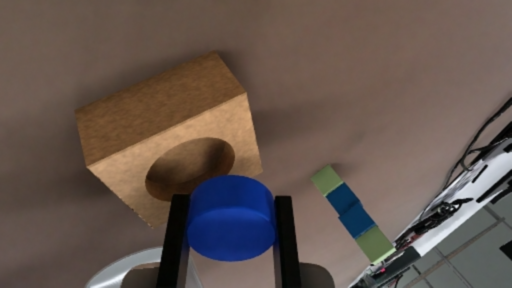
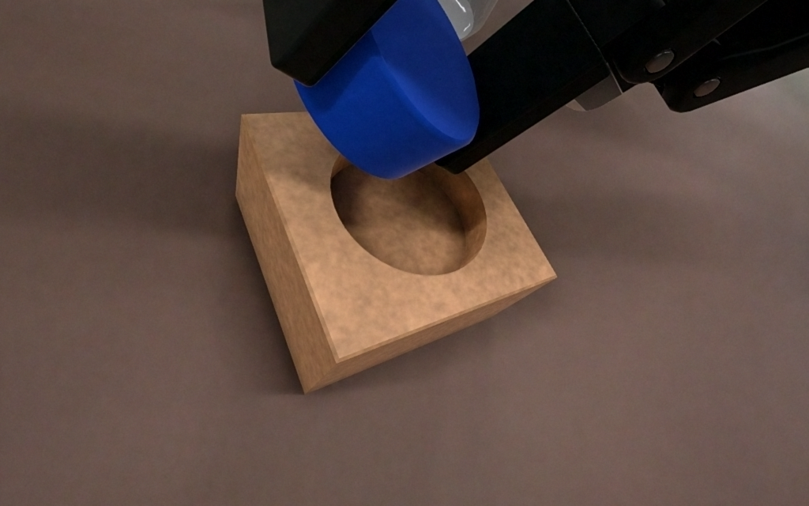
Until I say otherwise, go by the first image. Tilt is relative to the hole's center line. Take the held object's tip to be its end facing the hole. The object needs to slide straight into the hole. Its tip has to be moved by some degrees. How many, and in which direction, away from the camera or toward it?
16.5 degrees, toward the camera.
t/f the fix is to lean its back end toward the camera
false
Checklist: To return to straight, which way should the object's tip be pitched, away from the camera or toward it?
The tip should be pitched 16.5° toward the camera.
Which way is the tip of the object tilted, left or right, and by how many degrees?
Right, 23.0 degrees
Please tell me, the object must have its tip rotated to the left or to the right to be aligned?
To the left.
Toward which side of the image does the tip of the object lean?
Right
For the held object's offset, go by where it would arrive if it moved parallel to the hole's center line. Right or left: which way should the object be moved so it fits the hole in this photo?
left
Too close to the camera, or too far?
Too far.
